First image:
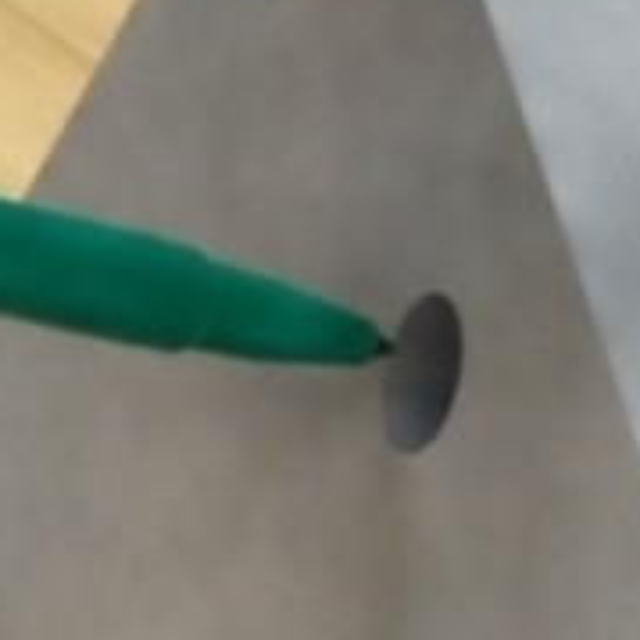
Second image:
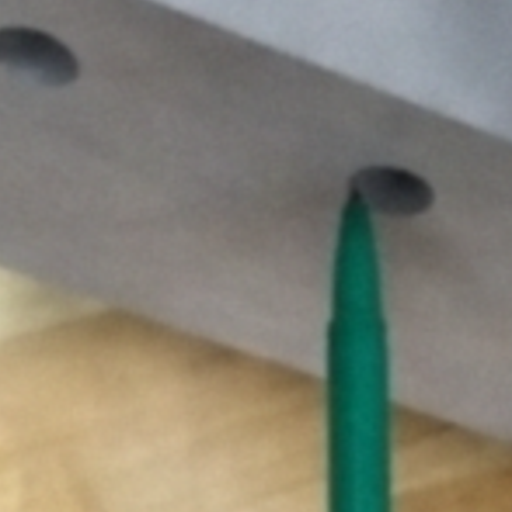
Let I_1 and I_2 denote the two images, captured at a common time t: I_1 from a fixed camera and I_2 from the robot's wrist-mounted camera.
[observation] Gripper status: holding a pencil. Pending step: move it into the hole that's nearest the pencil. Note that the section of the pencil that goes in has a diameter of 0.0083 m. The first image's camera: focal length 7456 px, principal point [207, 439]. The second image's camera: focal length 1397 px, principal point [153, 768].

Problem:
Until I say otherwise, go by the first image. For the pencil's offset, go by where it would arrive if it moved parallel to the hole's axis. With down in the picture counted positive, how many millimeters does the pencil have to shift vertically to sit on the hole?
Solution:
1.3 mm
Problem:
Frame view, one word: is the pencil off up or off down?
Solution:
up
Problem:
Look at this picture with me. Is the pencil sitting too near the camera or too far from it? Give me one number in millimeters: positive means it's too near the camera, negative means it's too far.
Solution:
-4.8 mm
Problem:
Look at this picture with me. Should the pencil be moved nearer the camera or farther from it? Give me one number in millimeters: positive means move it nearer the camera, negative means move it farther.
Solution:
+4.8 mm
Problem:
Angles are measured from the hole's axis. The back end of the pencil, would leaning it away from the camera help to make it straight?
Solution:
Yes
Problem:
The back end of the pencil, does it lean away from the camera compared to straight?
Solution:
No
